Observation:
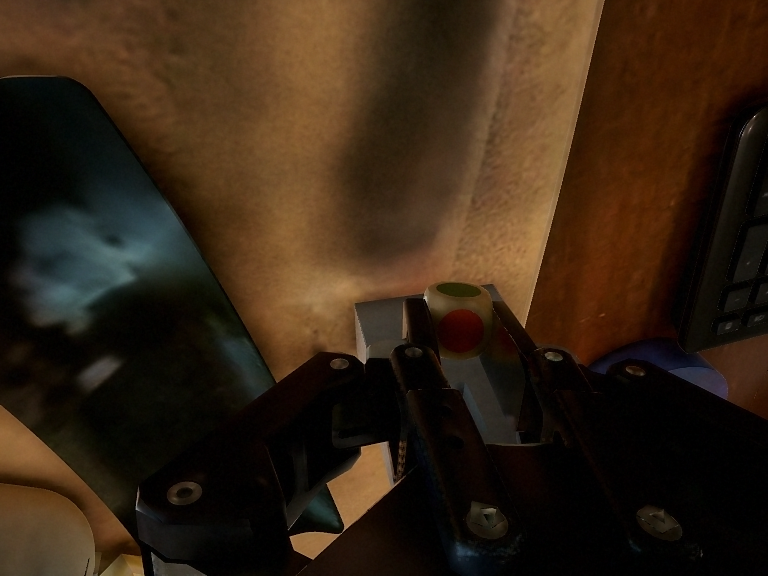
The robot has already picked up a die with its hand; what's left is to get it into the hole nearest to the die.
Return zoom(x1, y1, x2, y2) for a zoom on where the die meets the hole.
zoom(330, 250, 550, 470)
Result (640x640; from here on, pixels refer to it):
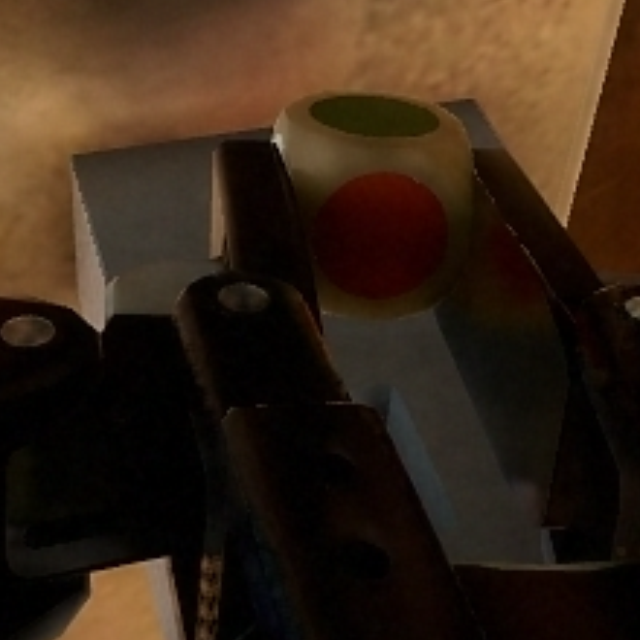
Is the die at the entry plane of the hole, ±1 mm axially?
No
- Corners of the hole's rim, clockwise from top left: [221, 412], [394, 382], [462, 527], [272, 564]
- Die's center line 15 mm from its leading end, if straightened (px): [365, 186]
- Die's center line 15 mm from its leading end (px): [368, 164]
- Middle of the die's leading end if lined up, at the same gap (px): [351, 314]
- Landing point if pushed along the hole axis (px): [341, 436]
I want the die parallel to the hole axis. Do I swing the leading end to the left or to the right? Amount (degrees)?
0.2° right
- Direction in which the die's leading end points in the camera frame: [-0.05, 0.95, 0.31]
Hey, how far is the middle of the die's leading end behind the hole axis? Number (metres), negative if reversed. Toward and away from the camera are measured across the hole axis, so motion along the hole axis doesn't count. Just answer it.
0.0051
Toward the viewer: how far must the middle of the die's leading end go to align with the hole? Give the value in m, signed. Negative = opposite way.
0.0051
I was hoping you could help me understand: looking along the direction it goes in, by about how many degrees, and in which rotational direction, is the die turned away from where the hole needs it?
11.3° clockwise
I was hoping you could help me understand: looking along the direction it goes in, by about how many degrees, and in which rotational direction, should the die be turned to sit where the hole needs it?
11.3° counterclockwise
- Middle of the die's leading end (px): [356, 283]
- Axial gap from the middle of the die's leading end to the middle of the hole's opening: 0.0270 m
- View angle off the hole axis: 40.1°
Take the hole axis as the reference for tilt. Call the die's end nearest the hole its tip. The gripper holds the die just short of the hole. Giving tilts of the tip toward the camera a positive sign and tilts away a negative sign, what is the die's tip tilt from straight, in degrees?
+19.1°
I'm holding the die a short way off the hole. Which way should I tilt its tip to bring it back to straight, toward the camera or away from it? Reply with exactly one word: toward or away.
away
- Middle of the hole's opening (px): [337, 467]
